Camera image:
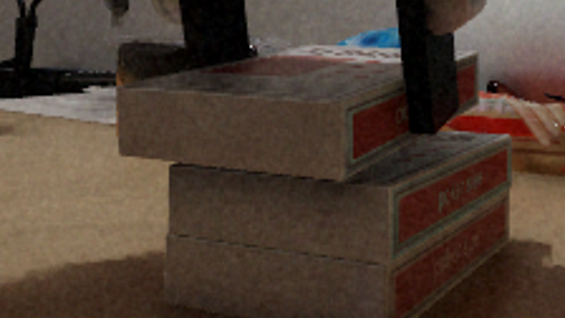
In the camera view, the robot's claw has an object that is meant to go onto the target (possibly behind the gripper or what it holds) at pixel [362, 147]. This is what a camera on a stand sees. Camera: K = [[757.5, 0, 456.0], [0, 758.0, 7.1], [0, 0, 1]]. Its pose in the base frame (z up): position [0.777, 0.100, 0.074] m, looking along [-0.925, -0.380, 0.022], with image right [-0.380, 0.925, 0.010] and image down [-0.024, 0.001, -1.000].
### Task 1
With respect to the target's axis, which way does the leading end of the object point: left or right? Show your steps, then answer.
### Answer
Leading end at (322, 127)
10 mm back along its center line: (322, 93)
If it were straight, that would be at (323, 93)
The difference has a component of 1.1 px left
At about 3.47 px/mm, that's 1.1 / 3.47 = 0.3 mm
Its top leans asin(0.3 / 10) = 2° that way, so its leading end points right
Final answer: Right
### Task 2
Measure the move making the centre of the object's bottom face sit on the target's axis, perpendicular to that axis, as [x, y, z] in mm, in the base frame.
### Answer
[-9.0, 8.2, 0.0]
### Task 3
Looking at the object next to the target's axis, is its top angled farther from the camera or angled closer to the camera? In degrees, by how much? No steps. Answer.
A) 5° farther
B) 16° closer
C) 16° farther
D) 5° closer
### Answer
D
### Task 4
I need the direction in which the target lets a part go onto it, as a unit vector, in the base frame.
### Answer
[0.00, 0.00, -1.00]
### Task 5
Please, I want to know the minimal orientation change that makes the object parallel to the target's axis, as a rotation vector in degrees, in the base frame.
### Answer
[1, -5, 0]
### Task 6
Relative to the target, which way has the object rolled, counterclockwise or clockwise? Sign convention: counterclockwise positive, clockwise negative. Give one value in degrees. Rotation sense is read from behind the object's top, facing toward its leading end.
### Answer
1
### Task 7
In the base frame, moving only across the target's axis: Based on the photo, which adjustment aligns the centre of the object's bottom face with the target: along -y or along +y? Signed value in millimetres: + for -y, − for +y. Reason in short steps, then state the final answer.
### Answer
Move right ≈ 11.6 mm, along [-0.51, 0.86, 0.00]
Move farther from the camera ≈ 3.5 mm, along [-0.86, -0.51, 0.00]
y: 11.6 × 0.86 + 3.5 × -0.51 = 8.2 mm
Final answer: -8.2
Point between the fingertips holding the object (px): (326, 129)
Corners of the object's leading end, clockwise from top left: (117, 156), (310, 94), (479, 105), (342, 182)
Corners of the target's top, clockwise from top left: (165, 164), (345, 123), (513, 134), (390, 186)
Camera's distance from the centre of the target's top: 23.3 cm
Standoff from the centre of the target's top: 6.5 mm
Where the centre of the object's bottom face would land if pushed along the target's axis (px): (322, 149)
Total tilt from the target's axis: 5°
